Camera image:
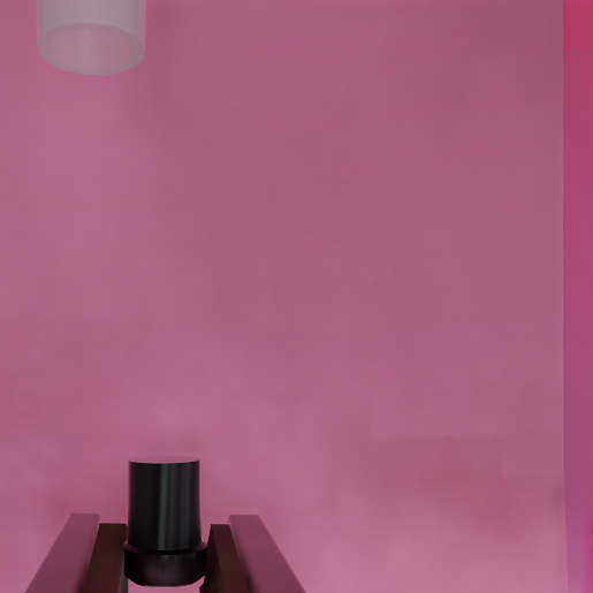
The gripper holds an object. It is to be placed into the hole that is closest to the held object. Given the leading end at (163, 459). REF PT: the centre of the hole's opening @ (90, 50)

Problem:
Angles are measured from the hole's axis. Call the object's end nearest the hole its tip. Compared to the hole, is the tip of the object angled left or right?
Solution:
Left.
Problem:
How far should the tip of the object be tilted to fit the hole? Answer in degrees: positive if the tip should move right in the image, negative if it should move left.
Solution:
+2°
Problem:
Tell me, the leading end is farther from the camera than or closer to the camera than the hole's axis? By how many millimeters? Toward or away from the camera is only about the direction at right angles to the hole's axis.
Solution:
2.6 mm closer
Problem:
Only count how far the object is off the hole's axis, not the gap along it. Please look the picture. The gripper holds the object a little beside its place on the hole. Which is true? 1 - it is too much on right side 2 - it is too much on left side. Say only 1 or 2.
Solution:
1
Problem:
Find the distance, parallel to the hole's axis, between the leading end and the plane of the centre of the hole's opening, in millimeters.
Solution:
35.8 mm
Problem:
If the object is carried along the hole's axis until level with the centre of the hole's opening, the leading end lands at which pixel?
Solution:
(174, 38)
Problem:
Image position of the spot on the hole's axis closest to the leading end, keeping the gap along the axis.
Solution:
(89, 455)
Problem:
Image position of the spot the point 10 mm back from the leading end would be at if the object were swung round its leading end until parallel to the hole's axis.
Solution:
(161, 559)
